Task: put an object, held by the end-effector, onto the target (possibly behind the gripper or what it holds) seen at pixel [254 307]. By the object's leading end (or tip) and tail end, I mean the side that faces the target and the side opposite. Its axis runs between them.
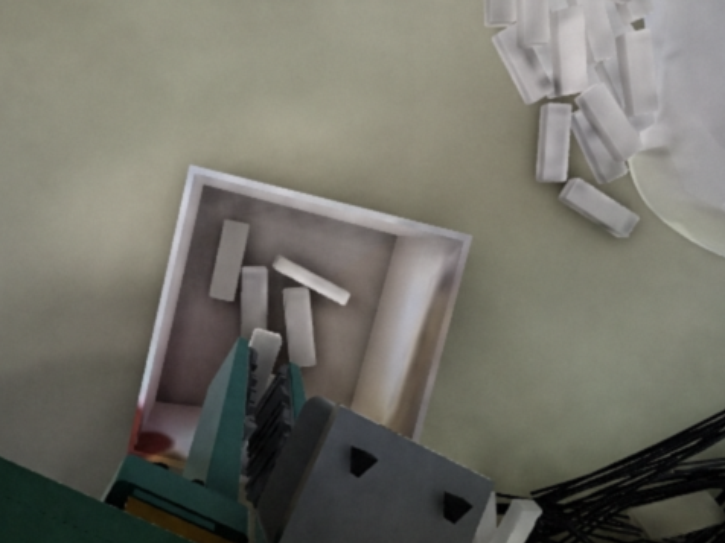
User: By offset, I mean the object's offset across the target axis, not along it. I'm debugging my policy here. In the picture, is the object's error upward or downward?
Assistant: Downward

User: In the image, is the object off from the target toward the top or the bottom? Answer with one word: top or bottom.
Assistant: bottom

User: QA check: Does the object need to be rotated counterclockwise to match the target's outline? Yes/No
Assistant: Yes

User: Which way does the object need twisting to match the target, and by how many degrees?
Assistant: Counterclockwise, 16°

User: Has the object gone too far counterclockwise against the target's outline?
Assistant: No

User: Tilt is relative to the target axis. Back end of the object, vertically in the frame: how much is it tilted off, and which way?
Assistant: 10°, down
